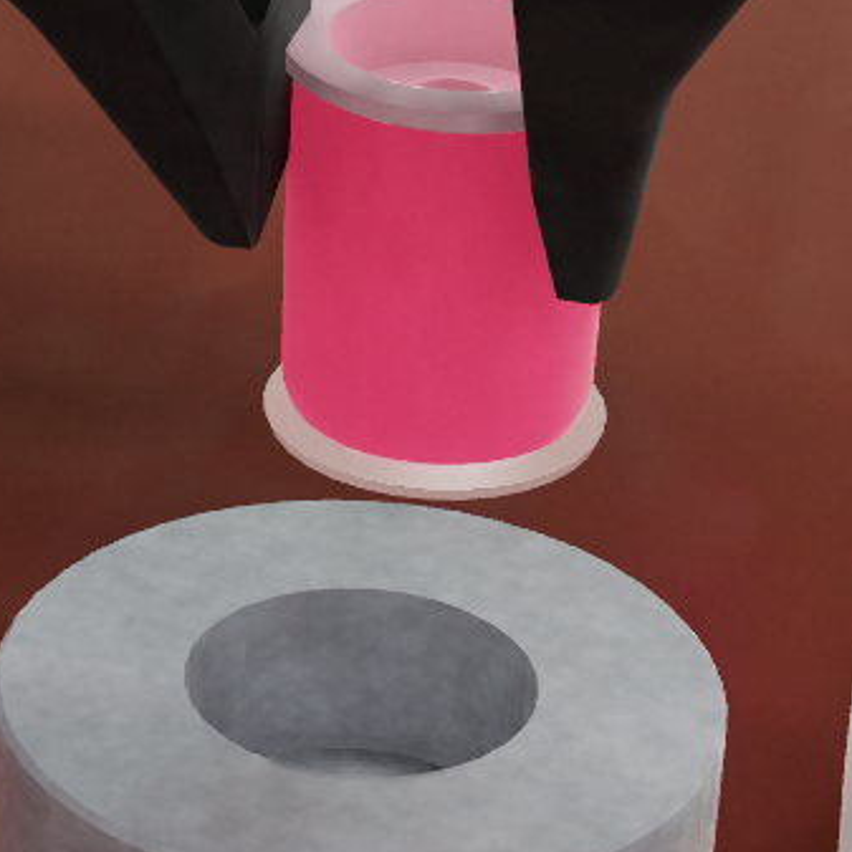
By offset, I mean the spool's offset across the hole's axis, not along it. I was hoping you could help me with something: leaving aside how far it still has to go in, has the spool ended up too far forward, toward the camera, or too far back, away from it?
forward

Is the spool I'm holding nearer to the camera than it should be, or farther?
It's nearer than it should be.

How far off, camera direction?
1.1 mm too close to the camera.

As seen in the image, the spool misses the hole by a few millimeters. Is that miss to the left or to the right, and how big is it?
To the right, 3.8 mm

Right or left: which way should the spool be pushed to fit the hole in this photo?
It should be pushed to the left.

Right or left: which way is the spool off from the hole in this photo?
It's off to the right.
